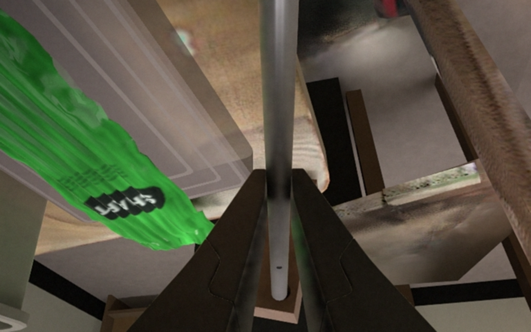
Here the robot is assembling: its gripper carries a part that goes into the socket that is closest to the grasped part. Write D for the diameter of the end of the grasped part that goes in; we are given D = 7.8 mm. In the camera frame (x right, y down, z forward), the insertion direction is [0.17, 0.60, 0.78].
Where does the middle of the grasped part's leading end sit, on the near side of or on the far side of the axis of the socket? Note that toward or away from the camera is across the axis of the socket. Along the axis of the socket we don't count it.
Near side
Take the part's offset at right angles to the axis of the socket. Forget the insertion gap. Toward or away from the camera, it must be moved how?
Away from the camera
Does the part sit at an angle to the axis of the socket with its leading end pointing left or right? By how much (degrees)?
7.6° left
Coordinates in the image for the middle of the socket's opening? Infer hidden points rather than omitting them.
(281, 290)
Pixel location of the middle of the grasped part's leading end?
(279, 293)
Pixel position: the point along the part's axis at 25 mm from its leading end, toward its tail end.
(279, 273)
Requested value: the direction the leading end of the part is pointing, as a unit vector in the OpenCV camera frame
[0.03, 0.61, 0.79]
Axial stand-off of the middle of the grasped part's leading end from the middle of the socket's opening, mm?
8.4 mm
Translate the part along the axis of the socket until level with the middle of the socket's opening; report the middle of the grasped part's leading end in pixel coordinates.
(281, 299)
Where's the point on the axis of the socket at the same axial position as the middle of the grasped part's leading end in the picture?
(279, 285)
